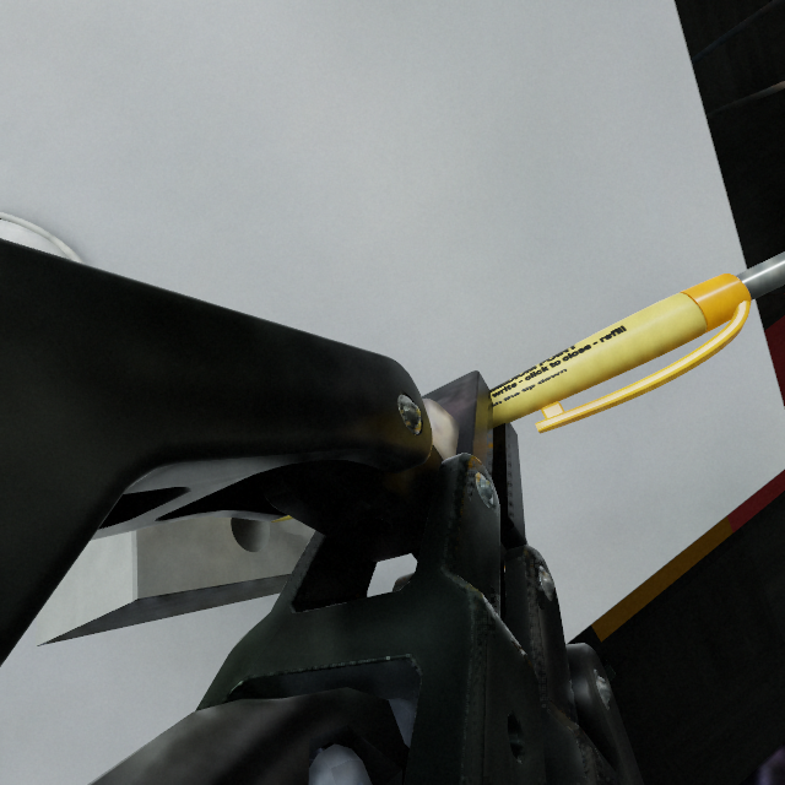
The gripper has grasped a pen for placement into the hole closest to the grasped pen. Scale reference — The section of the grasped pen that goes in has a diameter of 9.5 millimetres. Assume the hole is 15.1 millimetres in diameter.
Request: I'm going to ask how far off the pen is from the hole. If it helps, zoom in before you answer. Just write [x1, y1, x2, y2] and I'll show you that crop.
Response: [200, 470, 330, 600]
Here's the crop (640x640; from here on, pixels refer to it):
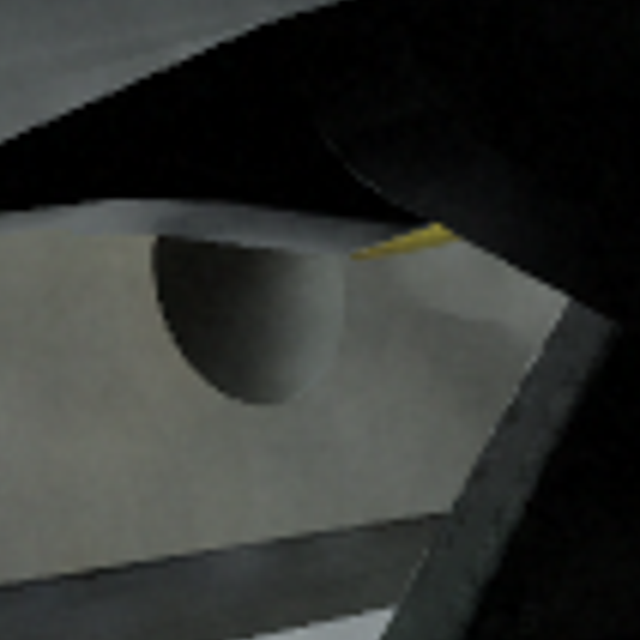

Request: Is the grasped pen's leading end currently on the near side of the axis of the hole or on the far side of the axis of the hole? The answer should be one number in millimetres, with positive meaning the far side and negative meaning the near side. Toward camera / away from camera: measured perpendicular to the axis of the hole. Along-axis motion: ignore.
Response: +4.3

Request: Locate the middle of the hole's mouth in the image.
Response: (253, 279)

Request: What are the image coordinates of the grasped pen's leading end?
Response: (356, 229)

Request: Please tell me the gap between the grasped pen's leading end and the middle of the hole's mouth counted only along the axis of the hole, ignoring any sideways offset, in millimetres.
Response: 4.8

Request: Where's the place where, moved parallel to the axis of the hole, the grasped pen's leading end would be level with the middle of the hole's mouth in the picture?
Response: (298, 256)

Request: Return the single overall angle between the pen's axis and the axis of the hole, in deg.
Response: 1
